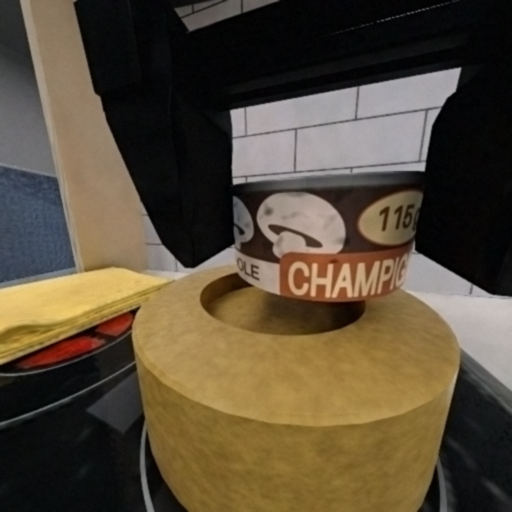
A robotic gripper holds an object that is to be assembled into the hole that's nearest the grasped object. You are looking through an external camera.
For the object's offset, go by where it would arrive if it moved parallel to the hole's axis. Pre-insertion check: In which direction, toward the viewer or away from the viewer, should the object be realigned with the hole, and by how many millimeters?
Toward the viewer, 4.2 mm

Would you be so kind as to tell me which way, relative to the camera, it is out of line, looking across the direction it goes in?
Away from the camera

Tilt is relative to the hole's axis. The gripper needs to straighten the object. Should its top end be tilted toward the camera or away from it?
away

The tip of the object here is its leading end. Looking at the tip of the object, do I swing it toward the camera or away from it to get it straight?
Toward

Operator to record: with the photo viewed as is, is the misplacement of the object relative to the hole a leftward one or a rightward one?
Rightward
